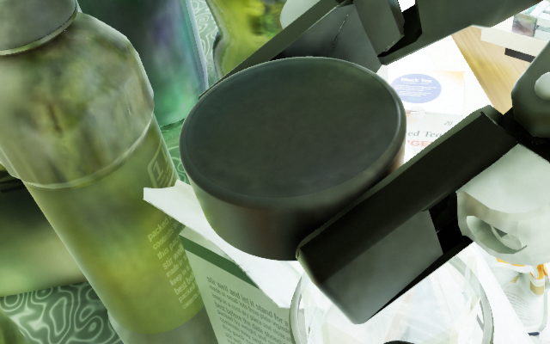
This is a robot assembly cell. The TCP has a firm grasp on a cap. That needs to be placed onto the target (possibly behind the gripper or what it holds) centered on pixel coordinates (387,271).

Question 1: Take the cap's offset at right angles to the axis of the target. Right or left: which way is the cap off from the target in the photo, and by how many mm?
Left, 14.8 mm
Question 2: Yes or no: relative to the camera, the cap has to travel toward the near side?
Yes
